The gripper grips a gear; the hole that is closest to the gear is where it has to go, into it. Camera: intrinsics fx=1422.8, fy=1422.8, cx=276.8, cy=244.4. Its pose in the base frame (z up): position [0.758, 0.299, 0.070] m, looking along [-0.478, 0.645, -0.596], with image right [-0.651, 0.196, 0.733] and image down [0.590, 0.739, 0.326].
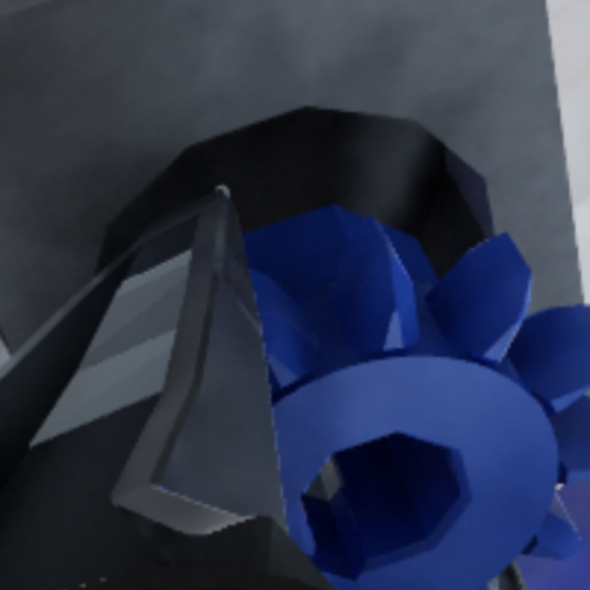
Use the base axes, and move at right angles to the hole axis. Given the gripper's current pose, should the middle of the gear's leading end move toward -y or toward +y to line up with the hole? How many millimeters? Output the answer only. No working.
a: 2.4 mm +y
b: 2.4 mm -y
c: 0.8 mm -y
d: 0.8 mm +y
b
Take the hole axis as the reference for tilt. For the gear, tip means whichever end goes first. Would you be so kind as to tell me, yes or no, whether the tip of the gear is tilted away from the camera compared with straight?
Yes
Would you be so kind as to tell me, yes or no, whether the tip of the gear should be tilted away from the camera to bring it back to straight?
No
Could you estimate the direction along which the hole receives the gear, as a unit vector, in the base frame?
[-0.57, 0.00, -0.82]
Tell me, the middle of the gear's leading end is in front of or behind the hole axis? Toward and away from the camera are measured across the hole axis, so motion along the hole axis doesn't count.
behind
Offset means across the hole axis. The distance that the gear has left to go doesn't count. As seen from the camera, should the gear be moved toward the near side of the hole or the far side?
near
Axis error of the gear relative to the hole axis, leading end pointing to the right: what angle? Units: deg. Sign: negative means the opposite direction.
0
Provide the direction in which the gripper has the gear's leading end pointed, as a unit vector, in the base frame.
[-0.58, 0.09, -0.81]
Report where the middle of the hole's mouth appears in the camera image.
(297, 287)
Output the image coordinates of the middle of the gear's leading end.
(312, 313)
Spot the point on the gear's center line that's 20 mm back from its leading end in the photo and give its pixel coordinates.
(357, 432)
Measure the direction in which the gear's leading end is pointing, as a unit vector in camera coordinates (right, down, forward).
[-0.20, -0.54, 0.82]
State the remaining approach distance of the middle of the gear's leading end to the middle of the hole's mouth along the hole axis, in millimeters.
2.0 mm
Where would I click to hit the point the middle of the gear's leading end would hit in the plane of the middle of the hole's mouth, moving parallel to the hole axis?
(307, 301)
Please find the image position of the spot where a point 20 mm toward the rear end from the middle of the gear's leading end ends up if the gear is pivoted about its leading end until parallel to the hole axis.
(363, 444)
